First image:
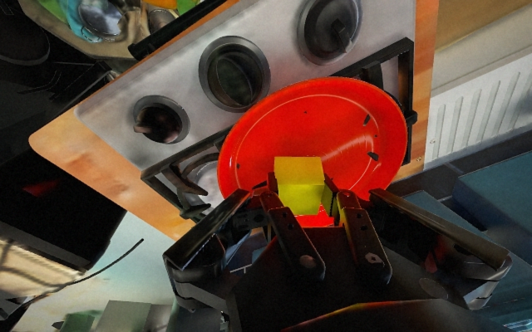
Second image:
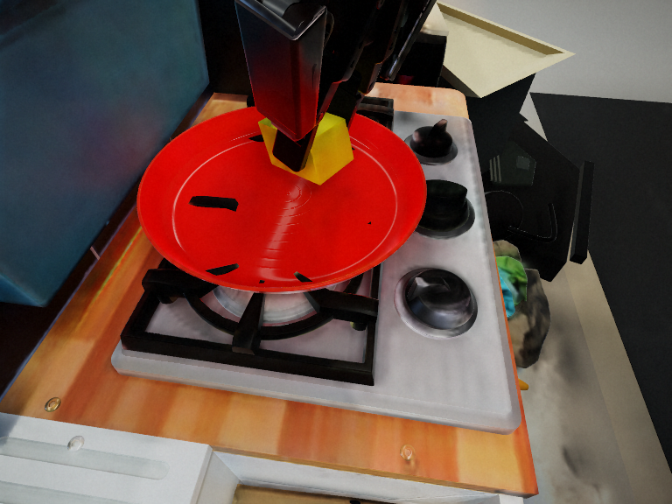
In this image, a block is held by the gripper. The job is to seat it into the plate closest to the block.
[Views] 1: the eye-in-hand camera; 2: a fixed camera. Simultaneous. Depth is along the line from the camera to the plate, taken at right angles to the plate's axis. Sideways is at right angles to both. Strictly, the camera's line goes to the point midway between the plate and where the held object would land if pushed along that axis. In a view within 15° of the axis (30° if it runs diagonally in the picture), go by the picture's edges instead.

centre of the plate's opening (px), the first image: (311, 177)
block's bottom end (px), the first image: (295, 173)
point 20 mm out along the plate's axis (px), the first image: (318, 191)
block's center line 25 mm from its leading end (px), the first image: (298, 193)
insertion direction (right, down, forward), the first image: [-0.10, -0.60, 0.79]
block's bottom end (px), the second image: (313, 161)
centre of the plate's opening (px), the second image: (285, 174)
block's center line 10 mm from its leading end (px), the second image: (313, 148)
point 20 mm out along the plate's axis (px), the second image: (283, 148)
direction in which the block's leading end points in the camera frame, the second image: [-0.06, 0.71, 0.70]
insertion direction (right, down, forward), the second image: [-0.02, 0.64, 0.76]
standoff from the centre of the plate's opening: 3 mm
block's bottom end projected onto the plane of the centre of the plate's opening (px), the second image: (313, 165)
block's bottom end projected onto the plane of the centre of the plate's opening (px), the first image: (294, 171)

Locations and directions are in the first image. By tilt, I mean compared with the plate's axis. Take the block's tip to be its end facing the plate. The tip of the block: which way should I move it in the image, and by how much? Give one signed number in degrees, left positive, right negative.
6°

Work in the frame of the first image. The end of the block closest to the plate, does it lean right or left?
It leans right.

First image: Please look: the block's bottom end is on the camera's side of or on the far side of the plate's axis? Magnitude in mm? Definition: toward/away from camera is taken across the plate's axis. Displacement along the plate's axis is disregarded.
camera's side, 16 mm

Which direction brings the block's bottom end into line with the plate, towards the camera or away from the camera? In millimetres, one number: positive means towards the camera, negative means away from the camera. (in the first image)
-16
